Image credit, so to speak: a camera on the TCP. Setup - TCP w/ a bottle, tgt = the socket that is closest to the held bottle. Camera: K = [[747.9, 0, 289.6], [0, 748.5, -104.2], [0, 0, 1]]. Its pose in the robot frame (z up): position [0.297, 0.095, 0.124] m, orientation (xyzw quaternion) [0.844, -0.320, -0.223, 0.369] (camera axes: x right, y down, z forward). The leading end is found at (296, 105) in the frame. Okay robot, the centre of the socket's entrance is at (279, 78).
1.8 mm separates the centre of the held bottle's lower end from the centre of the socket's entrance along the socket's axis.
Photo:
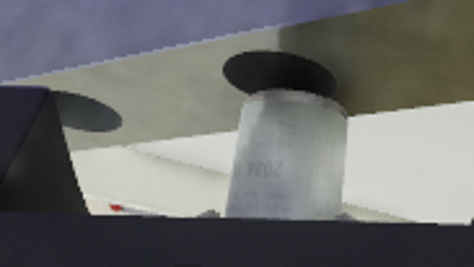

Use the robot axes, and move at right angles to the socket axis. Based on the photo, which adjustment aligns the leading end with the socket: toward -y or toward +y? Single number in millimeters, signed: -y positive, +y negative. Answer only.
-8.8
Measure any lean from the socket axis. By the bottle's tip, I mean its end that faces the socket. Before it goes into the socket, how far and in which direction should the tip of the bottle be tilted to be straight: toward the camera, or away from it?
6° away from the camera
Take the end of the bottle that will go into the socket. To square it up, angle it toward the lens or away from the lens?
Away from the lens
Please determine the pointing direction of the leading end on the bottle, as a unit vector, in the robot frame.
[0.07, 0.08, -0.99]
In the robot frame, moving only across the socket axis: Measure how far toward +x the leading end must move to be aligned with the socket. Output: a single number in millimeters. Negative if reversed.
3.0
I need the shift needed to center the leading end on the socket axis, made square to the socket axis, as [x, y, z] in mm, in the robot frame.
[3.0, 8.8, 0.0]
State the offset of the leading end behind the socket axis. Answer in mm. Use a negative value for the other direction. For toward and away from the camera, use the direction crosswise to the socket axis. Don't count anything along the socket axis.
8.1
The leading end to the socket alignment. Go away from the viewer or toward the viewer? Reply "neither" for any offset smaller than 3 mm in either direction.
toward
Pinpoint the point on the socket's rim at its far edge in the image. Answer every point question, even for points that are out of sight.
(276, 102)
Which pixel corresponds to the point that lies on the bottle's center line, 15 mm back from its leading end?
(287, 174)
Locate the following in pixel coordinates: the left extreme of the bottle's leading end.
(245, 97)
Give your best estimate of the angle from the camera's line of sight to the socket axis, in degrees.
65
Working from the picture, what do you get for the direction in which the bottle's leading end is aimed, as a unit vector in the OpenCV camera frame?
[0.13, -0.83, 0.54]
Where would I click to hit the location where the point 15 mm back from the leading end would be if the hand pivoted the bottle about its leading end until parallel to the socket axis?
(287, 171)
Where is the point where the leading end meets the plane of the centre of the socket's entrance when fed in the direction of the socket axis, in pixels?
(297, 97)
